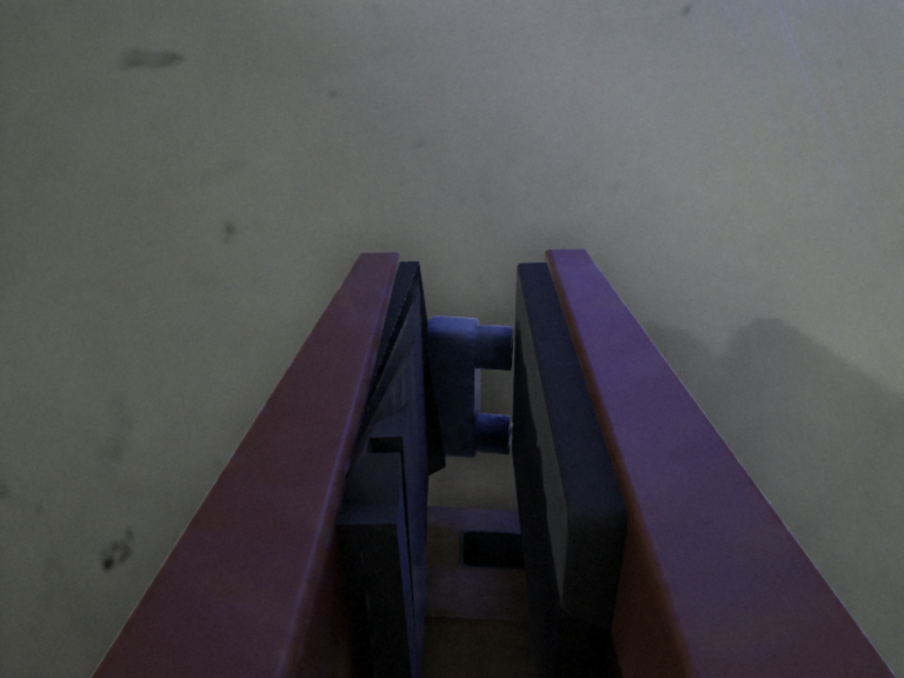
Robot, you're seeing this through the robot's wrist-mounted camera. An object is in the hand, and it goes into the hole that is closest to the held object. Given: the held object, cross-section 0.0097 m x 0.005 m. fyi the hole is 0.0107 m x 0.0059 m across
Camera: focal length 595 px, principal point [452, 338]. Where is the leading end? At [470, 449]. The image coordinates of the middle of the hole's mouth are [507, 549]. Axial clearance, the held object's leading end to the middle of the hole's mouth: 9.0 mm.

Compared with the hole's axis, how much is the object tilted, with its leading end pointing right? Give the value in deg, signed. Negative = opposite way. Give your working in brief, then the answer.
Leading end at [470, 449]
10 mm back along its center line: [469, 385]
If it were straight, that would be at [478, 377]
The difference has a component of 7.3 px left
At about 8.54 px/mm, that's 7.3 / 8.54 = 0.9 mm
Its tail end leans asin(0.9 / 10) = 5° that way, so its leading end points right
Answer: 5
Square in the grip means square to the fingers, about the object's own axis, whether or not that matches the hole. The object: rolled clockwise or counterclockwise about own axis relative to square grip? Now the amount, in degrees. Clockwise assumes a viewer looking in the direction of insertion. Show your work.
Across its leading end, its midline runs from [432, 446] to [509, 453]
Square in the fingers, that would run from [431, 450] to [509, 449]
So it's rolled about 8° clockwise
Answer: 8° clockwise
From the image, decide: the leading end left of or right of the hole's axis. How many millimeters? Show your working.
Leading end at [470, 449], hole at [507, 549]
Gap along the axis ≈ 9.0 mm
Pushed straight in, it lands at [464, 508]
Its miss has a component of 47.5 px left
Scale that way ≈ 8.05 px/mm
Offset = 47.5 / 8.05 = 5.9 mm
Answer: 5.9 mm left
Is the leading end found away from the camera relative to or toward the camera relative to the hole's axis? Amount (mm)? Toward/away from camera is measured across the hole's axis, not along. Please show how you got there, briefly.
Leading end at [470, 449], hole at [507, 549]
Gap along the axis ≈ 9.0 mm
Pushed straight in, it lands at [464, 508]
Its miss has a component of 33.9 px away from the camera
Scale that way ≈ 5.26 px/mm
Offset = 33.9 / 5.26 = 6.4 mm
Answer: 6.4 mm away
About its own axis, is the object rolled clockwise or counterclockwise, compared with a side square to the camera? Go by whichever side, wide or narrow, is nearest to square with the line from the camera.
Clockwise
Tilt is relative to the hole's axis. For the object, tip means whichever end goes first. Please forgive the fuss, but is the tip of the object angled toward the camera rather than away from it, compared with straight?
No
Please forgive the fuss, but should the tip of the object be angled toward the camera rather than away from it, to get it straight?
Yes
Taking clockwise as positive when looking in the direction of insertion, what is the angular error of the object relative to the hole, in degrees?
10°
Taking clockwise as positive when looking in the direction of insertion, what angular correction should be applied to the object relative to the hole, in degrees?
-10°
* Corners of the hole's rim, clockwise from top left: [461, 530], [547, 535], [555, 570], [463, 565]
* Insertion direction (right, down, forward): [-0.08, 0.93, 0.37]
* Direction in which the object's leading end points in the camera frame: [0.03, 0.84, 0.54]
